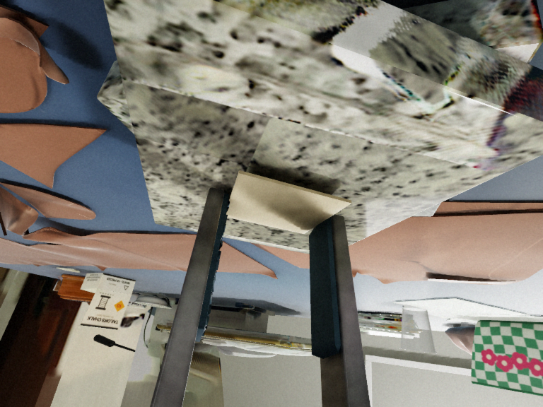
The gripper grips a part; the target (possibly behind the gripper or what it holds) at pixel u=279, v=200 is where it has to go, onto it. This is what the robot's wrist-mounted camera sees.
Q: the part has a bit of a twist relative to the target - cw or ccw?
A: ccw

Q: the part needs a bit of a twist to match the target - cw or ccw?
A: cw

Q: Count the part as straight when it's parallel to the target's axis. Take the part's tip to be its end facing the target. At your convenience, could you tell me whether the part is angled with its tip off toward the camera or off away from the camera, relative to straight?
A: Toward
